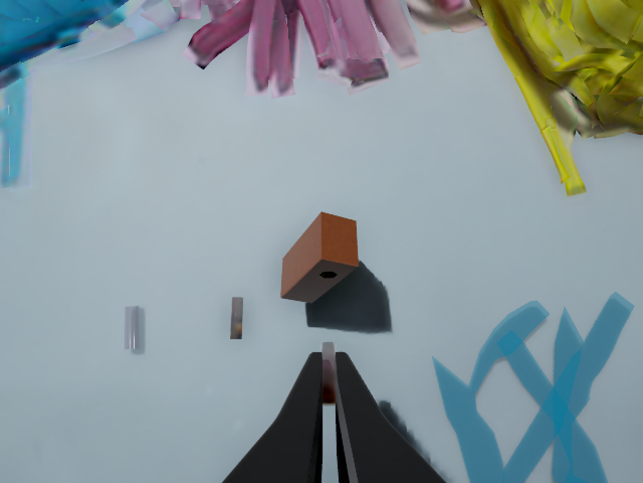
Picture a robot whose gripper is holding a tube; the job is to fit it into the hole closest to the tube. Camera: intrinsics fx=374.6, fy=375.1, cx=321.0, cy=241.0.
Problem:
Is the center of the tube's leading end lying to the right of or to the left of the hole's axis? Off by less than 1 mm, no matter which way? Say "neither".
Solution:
neither
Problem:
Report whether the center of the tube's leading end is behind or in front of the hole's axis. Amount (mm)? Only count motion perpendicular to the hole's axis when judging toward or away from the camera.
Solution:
8 mm behind
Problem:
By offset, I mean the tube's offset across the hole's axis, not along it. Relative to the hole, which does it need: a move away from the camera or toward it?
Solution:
toward
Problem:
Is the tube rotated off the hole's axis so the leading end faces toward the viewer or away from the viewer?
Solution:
away
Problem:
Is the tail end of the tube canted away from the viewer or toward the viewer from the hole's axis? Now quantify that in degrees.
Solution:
12° toward
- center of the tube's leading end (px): (328, 345)
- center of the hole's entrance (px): (328, 274)
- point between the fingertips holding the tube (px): (328, 368)
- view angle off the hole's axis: 66°
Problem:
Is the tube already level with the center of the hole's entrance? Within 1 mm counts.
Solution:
no
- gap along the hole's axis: 20 mm
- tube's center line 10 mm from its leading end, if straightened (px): (328, 380)
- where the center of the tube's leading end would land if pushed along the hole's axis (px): (327, 285)
